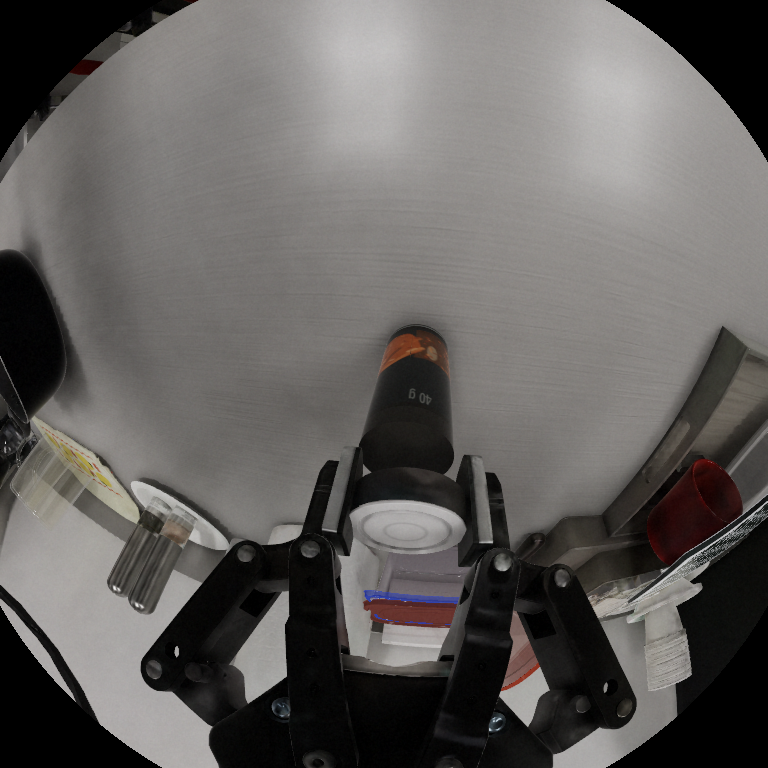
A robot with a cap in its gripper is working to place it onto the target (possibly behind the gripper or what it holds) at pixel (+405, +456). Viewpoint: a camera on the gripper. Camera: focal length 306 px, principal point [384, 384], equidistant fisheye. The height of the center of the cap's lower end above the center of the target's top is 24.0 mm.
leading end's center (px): [408, 501]

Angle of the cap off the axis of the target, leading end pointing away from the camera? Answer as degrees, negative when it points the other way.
-1
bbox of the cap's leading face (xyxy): [352, 467, 465, 525]

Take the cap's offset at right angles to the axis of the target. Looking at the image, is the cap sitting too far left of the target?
No

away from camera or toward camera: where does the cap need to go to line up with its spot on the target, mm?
away from camera, 3.8 mm
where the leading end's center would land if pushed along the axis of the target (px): [413, 451]
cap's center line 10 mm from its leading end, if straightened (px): [405, 525]
